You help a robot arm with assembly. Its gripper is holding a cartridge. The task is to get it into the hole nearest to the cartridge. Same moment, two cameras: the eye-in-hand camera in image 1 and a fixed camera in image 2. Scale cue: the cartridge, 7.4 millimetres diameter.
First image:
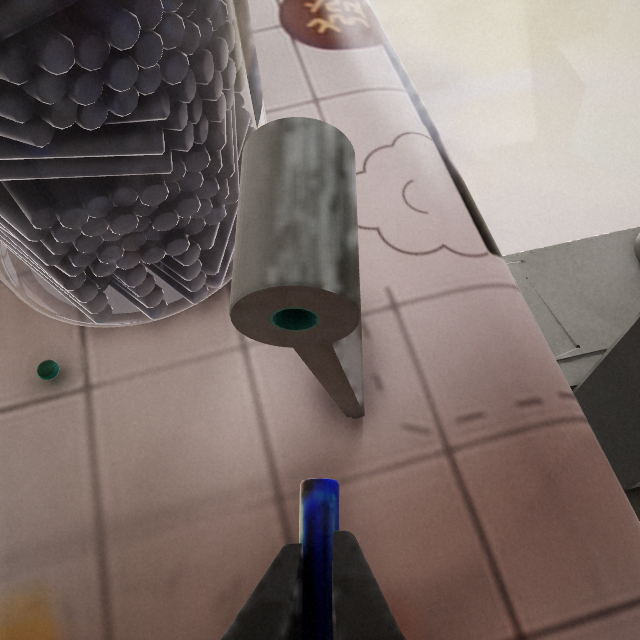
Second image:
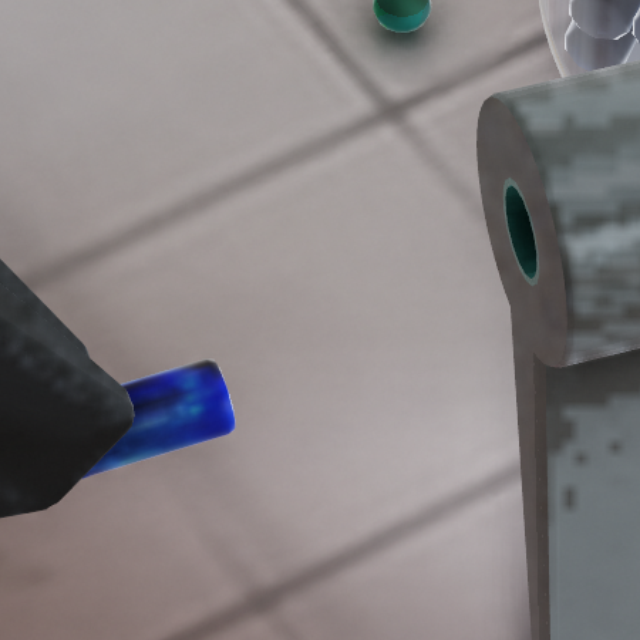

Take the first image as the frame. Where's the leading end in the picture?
(319, 480)
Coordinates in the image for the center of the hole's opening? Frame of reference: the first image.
(295, 319)
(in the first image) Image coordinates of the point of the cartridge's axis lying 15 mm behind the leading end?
(319, 566)
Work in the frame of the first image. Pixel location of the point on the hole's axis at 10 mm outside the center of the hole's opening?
(294, 364)
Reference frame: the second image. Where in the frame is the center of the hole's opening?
(521, 231)
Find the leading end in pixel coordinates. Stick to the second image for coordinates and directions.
(226, 393)
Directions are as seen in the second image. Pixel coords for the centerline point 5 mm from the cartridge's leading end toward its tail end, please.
(175, 409)
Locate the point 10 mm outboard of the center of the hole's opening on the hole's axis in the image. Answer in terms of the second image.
(420, 255)
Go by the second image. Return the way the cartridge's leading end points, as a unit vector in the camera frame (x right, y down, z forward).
[0.94, -0.29, 0.16]
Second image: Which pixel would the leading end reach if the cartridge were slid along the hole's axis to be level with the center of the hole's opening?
(533, 319)
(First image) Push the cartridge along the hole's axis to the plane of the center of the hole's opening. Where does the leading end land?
(320, 336)
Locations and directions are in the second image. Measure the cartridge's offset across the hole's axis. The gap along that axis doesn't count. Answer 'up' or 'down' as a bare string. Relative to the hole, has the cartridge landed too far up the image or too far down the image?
down
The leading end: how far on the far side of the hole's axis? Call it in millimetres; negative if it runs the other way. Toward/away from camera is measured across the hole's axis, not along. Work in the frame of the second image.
+3.1
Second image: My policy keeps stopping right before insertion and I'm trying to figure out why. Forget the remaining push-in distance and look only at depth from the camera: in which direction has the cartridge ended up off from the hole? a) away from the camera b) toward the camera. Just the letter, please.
a
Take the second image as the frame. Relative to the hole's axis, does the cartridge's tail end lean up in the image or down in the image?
Down
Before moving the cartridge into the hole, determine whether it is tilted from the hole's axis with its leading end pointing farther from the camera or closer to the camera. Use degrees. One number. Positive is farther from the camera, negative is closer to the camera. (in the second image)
-5
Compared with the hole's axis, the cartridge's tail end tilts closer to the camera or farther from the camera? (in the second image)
Farther
